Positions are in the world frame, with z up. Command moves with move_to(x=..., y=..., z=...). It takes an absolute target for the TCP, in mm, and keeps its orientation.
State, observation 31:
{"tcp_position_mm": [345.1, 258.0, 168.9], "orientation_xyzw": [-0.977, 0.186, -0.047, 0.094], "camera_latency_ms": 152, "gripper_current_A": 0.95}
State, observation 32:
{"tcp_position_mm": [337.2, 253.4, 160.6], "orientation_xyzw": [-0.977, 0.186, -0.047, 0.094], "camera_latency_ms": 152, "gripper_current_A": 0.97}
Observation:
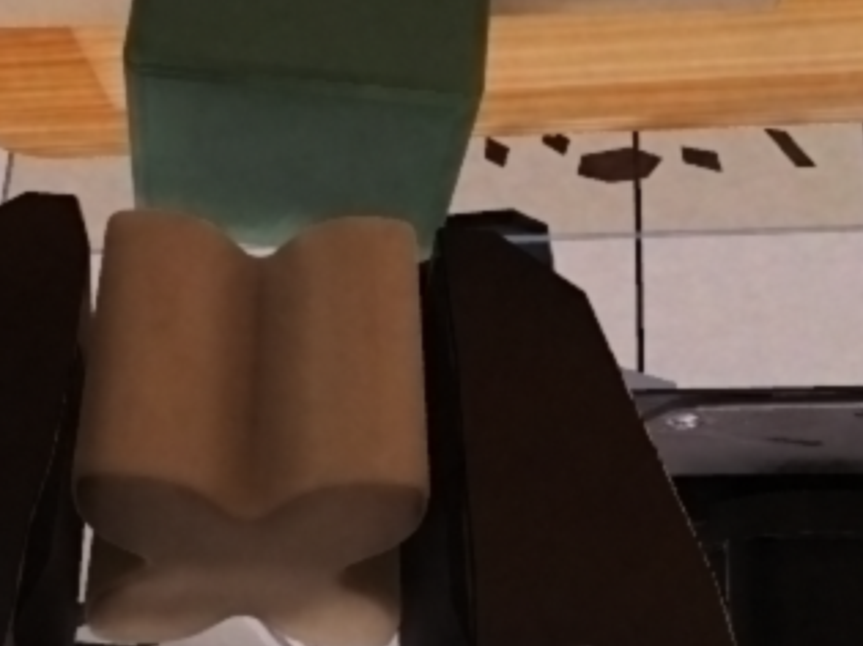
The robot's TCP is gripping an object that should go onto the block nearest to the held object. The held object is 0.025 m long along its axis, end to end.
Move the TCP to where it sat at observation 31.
move_to(x=345.1, y=258.0, z=168.9)

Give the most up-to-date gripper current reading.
0.97 A
